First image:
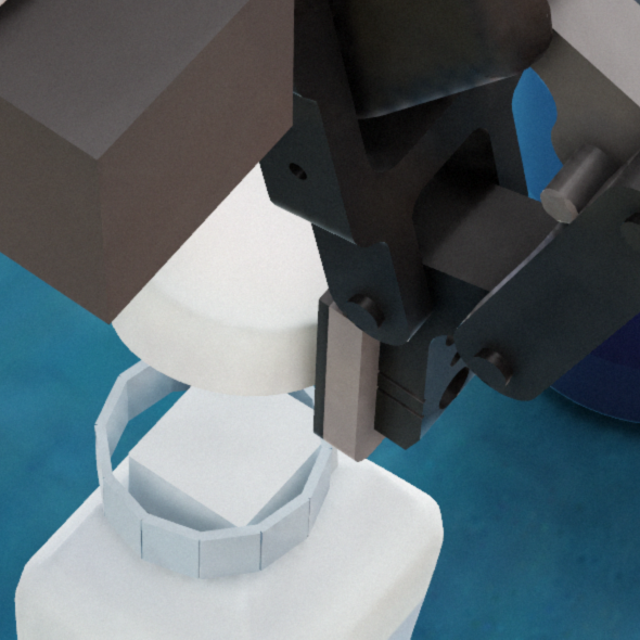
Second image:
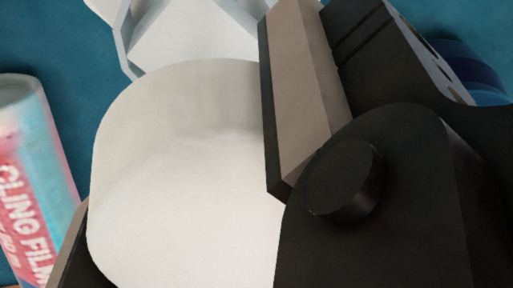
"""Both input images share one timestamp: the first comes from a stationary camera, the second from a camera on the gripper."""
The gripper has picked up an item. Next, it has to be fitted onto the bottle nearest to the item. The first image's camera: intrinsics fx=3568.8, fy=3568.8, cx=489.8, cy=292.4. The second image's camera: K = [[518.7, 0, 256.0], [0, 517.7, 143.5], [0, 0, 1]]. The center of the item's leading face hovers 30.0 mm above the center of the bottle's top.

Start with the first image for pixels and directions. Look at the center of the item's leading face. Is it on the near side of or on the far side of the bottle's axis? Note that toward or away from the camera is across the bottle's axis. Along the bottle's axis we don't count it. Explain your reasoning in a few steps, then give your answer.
The first image: leading end at (244,291), bottle at (215,436)
The second image: leading end at (220,161), bottle at (201,45)
Let g be the gap along the axis, d the offset away from the first image's camera, and s the offset to the right in the first image
s ≈ 3.4 mm
In the first image it looks 18.8 mm out along the axis: 0.5 g + 0.87 d - 0.01 s = 18.8
In the second image it looks 4.7 mm across the axis (right is positive): 1.0 d + 0.06 s = 4.7
Solving: g = 29.8 mm, d = 4.5 mm
=> far side
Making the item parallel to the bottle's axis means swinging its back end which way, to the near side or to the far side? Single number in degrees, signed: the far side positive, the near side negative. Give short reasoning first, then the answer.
Leading end at (244,291)
10 mm back along its center line: (253,242)
If it were straight, that would be at (245,249)
The difference has a component of 8.0 px to the far side
At about 6.6 px/mm, that's 8.0 / 6.6 = 1.2 mm
Its back end leans asin(1.2 / 10) = 7° that way, so its leading end points to the near side
=> -7
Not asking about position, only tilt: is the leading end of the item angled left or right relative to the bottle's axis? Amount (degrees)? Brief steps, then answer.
Leading end at (244,291)
10 mm back along its center line: (253,242)
If it were straight, that would be at (245,249)
The difference has a component of 8.6 px right
At about 7.88 px/mm, that's 8.6 / 7.88 = 1.1 mm
Its back end leans asin(1.1 / 10) = 6° that way, so its leading end points left
=> left, 6 degrees
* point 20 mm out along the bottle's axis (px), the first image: (216,360)
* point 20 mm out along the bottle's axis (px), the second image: (194,102)
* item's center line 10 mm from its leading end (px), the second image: (228,215)
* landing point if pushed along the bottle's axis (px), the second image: (224,63)
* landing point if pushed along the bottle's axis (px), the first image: (241,408)
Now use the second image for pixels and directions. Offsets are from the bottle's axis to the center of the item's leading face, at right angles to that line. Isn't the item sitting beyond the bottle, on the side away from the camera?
Yes
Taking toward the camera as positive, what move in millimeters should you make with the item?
3.4 mm
